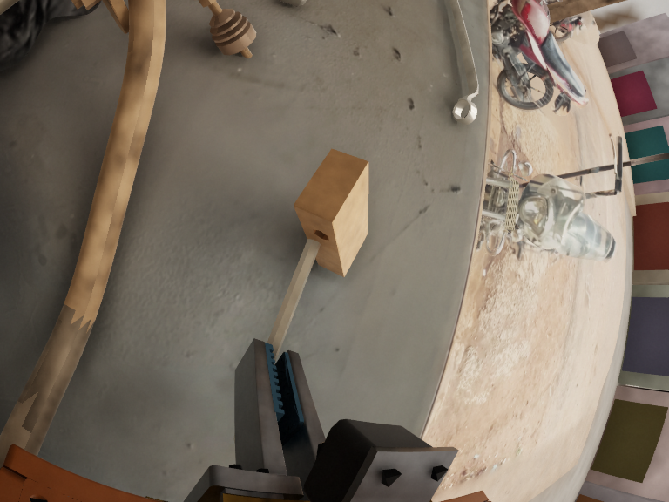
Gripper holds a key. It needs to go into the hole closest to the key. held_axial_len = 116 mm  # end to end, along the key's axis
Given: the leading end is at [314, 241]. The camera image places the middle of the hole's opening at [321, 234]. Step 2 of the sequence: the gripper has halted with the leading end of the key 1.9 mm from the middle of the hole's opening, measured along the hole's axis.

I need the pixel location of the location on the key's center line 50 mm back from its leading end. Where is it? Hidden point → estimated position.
[277, 336]
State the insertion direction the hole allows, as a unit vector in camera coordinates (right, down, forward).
[0.47, -0.83, 0.29]
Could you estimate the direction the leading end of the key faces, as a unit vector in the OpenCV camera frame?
[0.34, -0.91, 0.23]
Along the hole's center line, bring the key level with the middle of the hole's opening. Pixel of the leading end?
[316, 238]
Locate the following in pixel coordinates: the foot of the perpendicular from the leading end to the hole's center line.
[319, 238]
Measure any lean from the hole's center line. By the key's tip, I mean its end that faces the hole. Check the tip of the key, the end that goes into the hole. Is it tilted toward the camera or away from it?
Toward the camera
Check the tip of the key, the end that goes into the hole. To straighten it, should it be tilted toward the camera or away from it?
Away from it
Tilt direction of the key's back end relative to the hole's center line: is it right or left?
Right
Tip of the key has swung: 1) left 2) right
1
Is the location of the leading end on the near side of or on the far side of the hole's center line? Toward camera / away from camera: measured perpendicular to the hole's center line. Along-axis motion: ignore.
Far side
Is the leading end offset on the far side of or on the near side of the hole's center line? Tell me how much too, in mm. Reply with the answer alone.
Far side, 9 mm
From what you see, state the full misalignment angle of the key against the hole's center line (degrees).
9°
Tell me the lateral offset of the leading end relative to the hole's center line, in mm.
9 mm
